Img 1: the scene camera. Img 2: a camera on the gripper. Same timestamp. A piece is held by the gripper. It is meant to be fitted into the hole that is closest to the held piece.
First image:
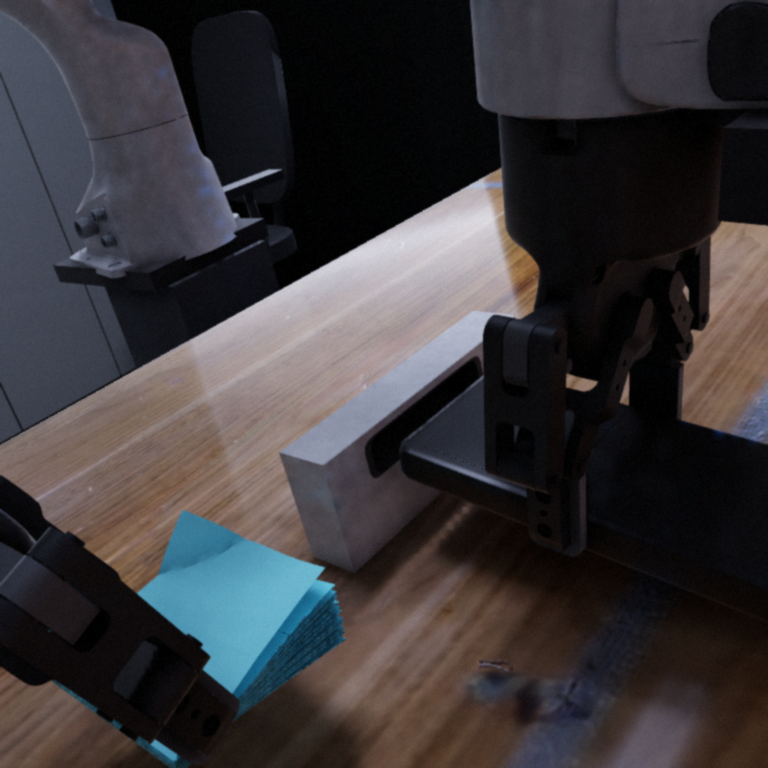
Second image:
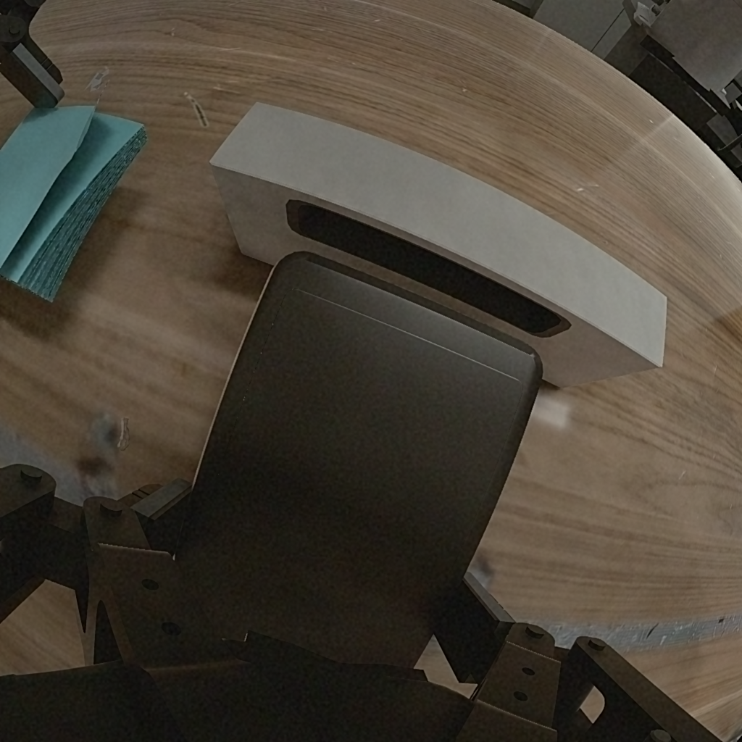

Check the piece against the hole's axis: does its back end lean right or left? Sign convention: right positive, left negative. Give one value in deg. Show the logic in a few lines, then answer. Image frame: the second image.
Leading end at [422, 300]
50 mm back along its center line: [360, 463]
If it were straight, that would be at [360, 467]
The difference has a component of 1.6 px left
At about 3.67 px/mm, that's 1.6 / 3.67 = 0.4 mm
Its back end leans asin(0.4 / 50) = 0° that way
Answer: 0
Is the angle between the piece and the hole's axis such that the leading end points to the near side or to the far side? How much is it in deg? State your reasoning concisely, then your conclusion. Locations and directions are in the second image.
If it were straight, the piece would be seen about 66° from end-on
It's seen about 74° from end-on
Its back end leans 74 - 66 = 8° to the far side, so its leading end points to the near side
Answer: 8° to the near side
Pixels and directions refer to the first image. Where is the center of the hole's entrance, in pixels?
[429, 413]
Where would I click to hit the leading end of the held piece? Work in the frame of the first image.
[445, 416]
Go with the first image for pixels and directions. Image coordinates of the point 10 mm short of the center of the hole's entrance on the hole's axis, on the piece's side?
[445, 416]
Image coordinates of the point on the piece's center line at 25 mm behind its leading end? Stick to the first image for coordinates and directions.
[489, 431]
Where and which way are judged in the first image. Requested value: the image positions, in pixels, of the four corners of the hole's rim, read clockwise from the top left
[368, 441], [475, 356], [481, 389], [377, 476]
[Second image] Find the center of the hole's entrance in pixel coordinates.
[431, 271]
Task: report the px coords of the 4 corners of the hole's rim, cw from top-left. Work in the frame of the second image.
[297, 200], [567, 320], [534, 335], [298, 233]
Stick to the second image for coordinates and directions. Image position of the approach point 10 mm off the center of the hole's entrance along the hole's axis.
[421, 299]
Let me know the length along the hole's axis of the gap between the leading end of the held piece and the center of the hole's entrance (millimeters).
10.1
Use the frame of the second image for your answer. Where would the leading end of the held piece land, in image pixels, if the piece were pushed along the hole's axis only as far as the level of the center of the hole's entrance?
[432, 271]
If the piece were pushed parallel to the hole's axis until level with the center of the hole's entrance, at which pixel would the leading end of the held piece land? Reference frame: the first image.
[429, 413]
